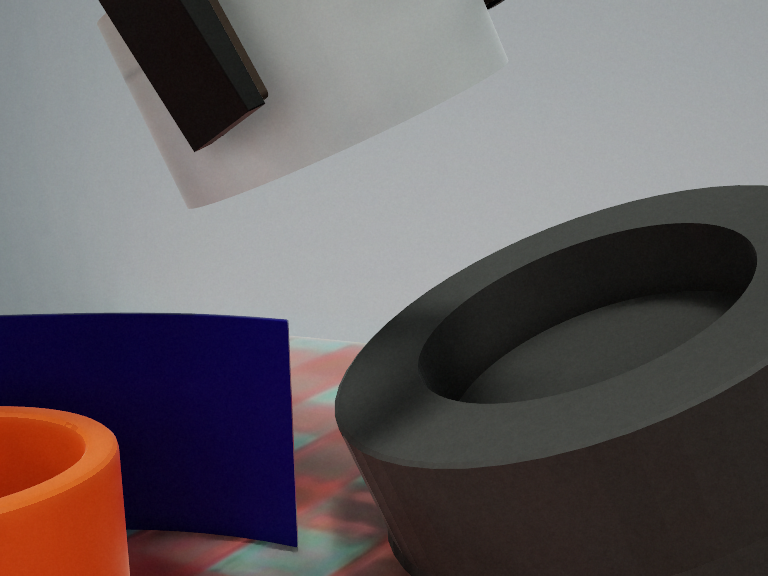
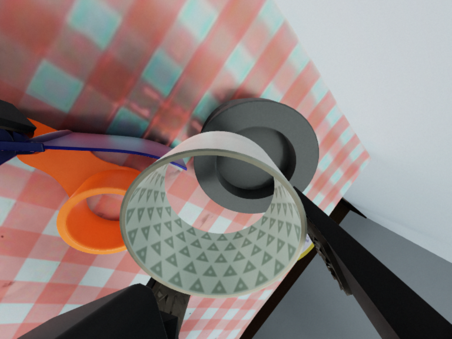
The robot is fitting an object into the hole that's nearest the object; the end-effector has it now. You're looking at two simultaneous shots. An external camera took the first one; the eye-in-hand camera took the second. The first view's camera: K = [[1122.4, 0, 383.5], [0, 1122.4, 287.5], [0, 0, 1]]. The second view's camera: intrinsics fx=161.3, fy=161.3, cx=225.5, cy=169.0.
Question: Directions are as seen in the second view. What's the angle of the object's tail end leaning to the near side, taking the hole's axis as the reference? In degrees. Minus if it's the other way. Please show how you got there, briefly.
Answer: If it were straight, the object would be seen about 35° from end-on
It's seen about 29° from end-on
Its tail end leans 35 - 29 = 6° to the near side, so its leading end points to the far side
Answer: 6
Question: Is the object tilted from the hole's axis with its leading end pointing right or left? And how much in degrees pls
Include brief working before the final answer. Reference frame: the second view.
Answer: Leading end at [219, 190]
30 mm back along its center line: [215, 218]
If it were straight, that would be at [215, 222]
The difference has a component of 0.8 px right
At about 1.89 px/mm, that's 0.8 / 1.89 = 0.4 mm
Its tail end leans asin(0.4 / 30) = 1° that way, so its leading end points left
Answer: Left, 1°
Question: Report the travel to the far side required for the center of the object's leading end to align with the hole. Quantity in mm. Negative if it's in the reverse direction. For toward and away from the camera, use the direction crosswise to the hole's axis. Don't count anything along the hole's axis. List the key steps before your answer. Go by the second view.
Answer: The second view: leading end at [219, 190], hole at [254, 166]
The first view: leading end at [346, 132], hole at [579, 305]
Let g be the gap along the axis, d the offset away from the second view's camera, and s the offset to the right in the second view
s ≈ -31.7 mm
In the second view it looks 8.5 mm out along the axis: 0.46 g + 0.87 d + 0.18 s = 8.5
In the first view it looks 56.1 mm out along the axis: 0.92 g - 0.36 d + 0.13 s = 56.1
Solving: g = 59.5 mm, d = -15.1 mm
Answer: 15.1
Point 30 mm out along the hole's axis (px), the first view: [535, 193]
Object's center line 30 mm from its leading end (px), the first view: [290, 10]
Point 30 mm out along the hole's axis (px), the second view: [259, 181]
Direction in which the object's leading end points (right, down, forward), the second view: [0.03, -0.36, 0.93]
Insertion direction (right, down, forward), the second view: [0.03, -0.45, 0.89]
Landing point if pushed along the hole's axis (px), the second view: [222, 157]
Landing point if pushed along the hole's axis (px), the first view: [443, 351]
